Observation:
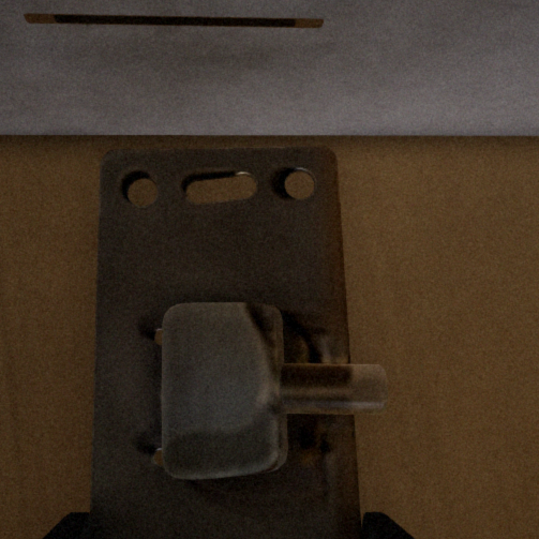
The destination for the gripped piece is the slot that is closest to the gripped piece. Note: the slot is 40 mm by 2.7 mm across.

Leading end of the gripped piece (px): [217, 146]
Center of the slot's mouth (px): [177, 21]
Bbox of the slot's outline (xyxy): [53, 14, 296, 26]
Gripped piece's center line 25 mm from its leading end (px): [220, 297]
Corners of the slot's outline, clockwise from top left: [53, 14], [296, 19], [294, 26], [55, 22]
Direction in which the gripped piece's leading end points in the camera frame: [-0.04, -0.97, 0.26]
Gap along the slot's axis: 20.9 mm
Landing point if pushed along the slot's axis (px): [215, 31]
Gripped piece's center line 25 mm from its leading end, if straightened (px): [219, 297]
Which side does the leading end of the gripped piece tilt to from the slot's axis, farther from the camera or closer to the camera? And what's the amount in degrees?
0 degrees
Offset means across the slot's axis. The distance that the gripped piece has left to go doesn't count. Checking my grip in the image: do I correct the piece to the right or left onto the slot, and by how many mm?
Left, 6.4 mm
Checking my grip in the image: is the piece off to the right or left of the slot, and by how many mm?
Right, 6.4 mm
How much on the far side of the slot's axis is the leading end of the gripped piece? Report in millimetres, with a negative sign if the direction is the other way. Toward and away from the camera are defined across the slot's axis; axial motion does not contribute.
3.5
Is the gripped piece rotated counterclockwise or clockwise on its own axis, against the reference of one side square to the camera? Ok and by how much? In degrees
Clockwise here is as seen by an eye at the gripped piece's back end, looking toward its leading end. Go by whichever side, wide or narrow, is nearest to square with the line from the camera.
4 degrees counterclockwise
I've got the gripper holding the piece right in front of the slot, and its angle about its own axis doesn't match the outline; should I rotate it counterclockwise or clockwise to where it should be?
Rotate it 6° clockwise.
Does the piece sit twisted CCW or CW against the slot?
It sits twisted 6° CCW.
